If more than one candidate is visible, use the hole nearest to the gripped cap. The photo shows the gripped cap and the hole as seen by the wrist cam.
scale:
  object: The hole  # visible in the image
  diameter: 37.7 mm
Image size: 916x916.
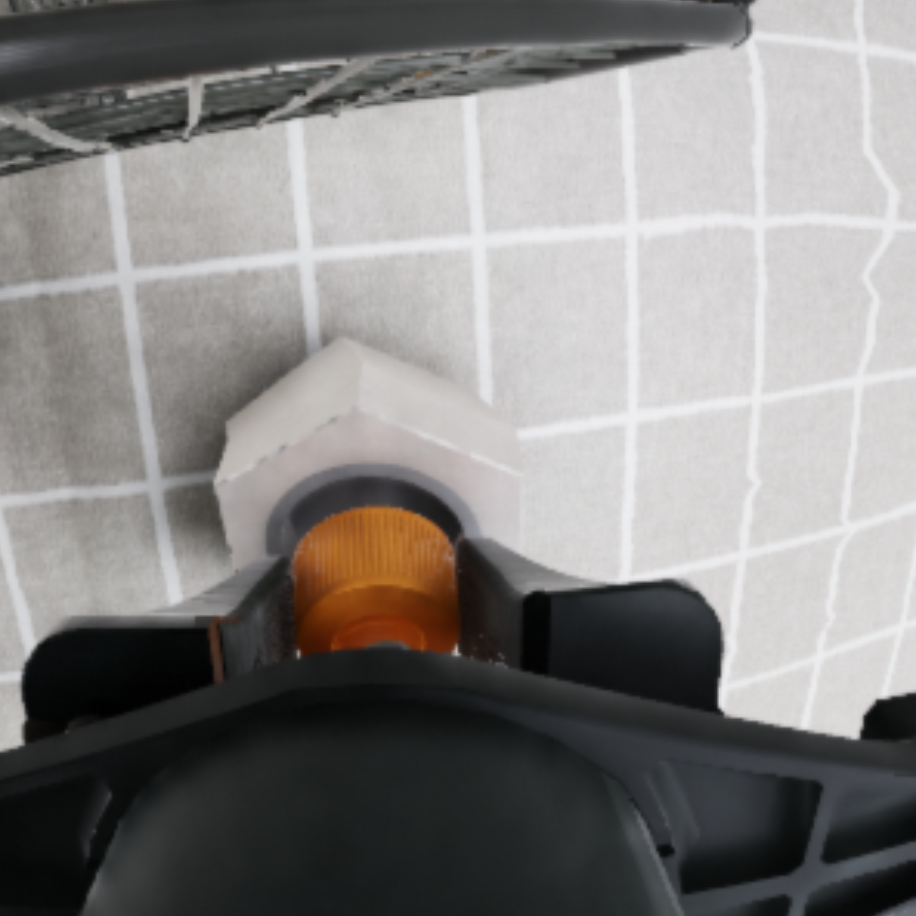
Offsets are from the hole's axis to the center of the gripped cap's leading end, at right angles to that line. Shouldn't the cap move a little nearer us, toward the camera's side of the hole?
No
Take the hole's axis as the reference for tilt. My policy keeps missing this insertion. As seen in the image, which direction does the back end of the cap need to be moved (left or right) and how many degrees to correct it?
Left, 6 degrees
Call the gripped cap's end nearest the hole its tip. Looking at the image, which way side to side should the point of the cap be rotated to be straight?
Right
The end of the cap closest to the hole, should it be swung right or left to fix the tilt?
It should be swung right.
